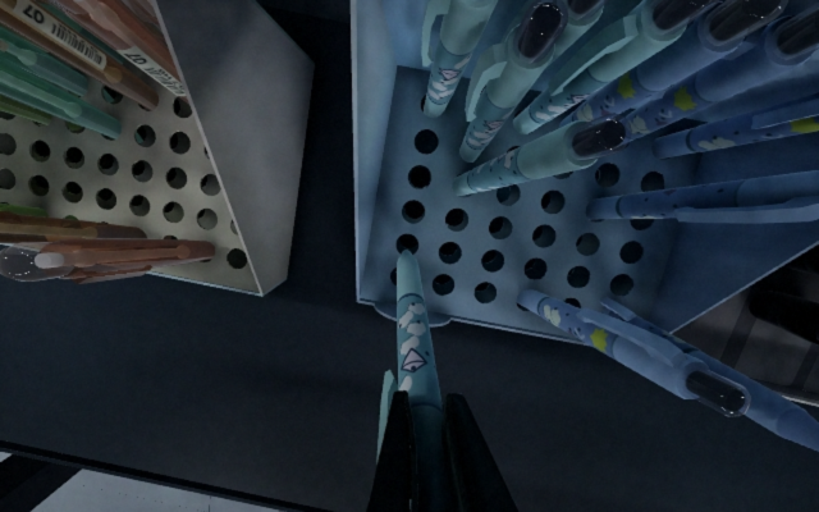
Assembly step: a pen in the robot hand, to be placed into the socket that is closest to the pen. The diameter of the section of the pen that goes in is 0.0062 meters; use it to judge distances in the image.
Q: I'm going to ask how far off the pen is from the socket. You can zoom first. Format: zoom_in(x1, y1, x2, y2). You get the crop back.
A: zoom_in(340, 200, 470, 330)
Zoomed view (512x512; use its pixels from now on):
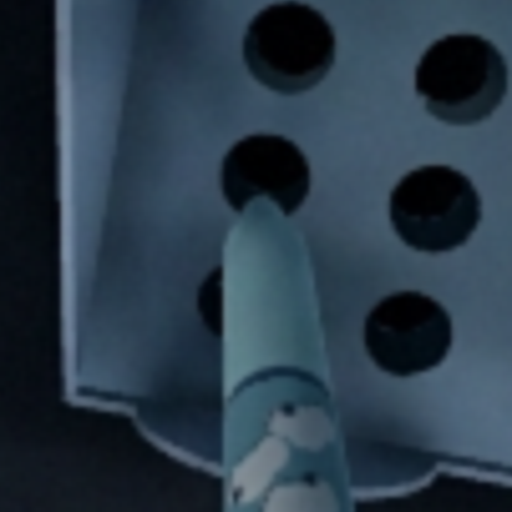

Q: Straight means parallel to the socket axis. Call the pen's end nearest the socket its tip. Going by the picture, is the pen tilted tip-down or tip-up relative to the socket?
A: tip-up

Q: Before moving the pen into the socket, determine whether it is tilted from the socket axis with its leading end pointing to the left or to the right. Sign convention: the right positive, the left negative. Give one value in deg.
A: -6

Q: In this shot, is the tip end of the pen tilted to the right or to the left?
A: It's tilted to the left.

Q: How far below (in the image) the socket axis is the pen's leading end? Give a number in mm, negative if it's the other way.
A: 2
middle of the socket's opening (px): (265, 178)
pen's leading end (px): (260, 201)
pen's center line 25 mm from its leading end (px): (268, 292)
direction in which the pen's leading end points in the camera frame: [-0.04, -0.42, 0.91]

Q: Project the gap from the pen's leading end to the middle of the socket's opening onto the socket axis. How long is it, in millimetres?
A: Hard to tell when looking along the axis: probably 0 to 9 mm. A look from the side would help.
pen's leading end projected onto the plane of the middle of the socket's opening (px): (263, 194)
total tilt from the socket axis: 15 degrees
